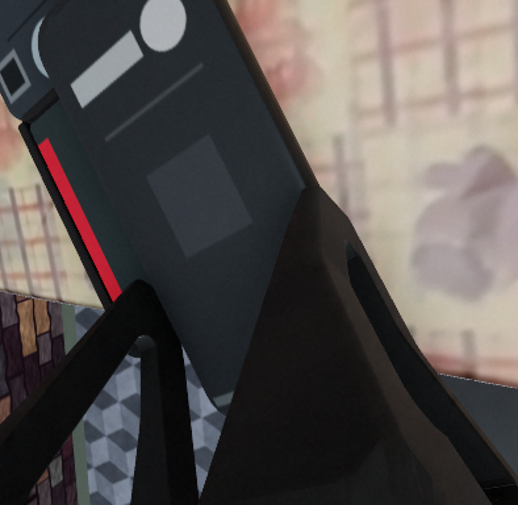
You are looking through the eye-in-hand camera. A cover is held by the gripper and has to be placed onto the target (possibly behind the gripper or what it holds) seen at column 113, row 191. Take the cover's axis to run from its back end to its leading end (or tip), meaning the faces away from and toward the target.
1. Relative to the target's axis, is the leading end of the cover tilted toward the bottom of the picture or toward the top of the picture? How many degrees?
1° up

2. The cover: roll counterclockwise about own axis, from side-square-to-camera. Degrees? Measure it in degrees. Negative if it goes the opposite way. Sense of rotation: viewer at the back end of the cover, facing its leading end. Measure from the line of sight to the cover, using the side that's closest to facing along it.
18

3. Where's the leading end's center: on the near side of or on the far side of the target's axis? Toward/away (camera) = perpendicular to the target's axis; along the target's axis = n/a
near side
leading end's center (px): [206, 184]
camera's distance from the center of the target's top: 15.1 cm
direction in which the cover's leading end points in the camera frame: [0.44, -0.21, 0.87]
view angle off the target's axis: 41°
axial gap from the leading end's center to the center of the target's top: 3 mm
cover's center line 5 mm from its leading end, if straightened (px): [195, 186]
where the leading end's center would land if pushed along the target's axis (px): [211, 183]
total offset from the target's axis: 33 mm
